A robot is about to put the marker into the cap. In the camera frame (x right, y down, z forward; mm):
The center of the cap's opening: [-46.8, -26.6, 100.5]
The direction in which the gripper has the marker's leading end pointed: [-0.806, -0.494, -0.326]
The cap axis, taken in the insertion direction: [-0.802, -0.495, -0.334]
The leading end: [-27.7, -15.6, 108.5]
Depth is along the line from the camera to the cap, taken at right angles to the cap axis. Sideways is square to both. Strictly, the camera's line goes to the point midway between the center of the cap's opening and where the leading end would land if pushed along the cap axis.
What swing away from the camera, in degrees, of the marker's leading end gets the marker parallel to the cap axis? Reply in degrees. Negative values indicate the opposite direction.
0

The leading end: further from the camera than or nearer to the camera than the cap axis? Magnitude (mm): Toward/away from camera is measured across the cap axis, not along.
0 mm

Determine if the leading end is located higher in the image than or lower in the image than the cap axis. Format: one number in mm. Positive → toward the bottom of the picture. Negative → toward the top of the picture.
-1
